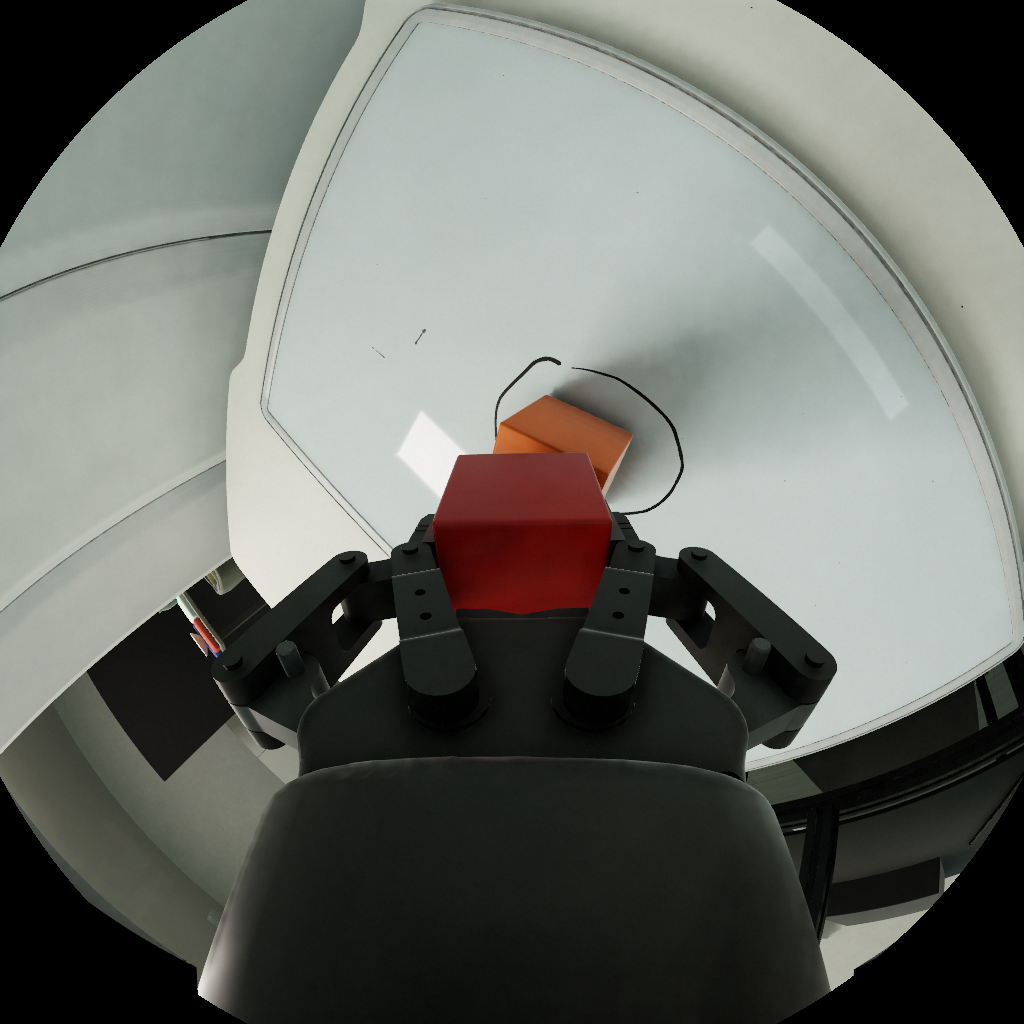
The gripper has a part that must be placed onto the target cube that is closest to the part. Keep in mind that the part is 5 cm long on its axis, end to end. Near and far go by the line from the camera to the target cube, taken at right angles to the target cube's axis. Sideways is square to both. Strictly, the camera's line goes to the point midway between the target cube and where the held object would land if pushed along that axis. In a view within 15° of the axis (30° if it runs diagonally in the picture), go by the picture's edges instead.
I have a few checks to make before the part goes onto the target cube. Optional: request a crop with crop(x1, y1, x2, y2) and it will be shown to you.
crop(360, 350, 660, 650)
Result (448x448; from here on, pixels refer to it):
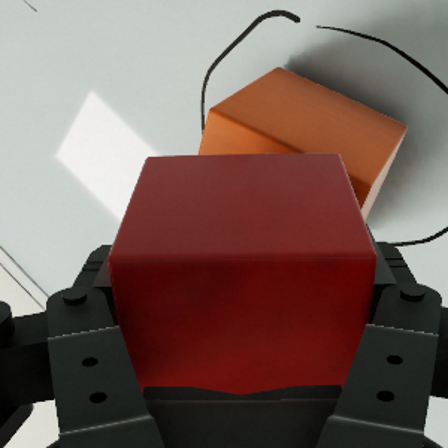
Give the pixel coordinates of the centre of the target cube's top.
(262, 216)
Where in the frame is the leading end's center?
(244, 237)
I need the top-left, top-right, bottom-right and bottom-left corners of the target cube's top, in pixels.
(208, 107), (371, 186), (310, 315), (174, 241)
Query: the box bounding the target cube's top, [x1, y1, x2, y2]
[174, 107, 371, 315]
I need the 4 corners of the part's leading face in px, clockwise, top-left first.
(145, 154), (340, 151), (329, 308), (161, 310)
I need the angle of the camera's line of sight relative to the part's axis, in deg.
30 deg
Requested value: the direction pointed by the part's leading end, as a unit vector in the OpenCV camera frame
[0.03, -0.51, 0.86]
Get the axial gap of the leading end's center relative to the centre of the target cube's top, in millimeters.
13 mm
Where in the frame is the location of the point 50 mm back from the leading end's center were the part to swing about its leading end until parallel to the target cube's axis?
(142, 346)
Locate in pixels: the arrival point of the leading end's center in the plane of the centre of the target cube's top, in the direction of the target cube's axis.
(263, 216)
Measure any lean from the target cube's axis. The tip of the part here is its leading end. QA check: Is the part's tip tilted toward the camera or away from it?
The tip is tilted 17° away from the camera.
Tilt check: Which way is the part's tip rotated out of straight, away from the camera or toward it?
The tip is rotated 17° away from the camera.
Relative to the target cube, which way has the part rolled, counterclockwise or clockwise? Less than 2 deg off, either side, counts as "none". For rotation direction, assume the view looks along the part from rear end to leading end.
counterclockwise
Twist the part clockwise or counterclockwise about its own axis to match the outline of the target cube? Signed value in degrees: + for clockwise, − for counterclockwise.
18
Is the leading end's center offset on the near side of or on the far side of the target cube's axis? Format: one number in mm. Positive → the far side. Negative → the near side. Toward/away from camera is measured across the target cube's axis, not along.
0
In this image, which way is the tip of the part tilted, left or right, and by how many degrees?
Left, 20 degrees
